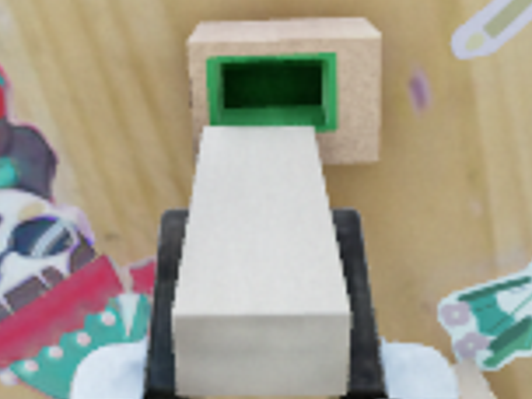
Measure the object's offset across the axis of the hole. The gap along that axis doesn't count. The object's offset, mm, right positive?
-3.1 mm

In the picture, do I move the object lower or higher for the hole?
Move it higher in the picture.

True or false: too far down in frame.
True

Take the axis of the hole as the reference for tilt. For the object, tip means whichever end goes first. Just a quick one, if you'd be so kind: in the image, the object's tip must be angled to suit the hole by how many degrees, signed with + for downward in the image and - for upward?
+6°

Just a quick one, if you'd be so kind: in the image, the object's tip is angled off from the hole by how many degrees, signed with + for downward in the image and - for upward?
-6°

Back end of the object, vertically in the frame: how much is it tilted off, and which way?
6°, down
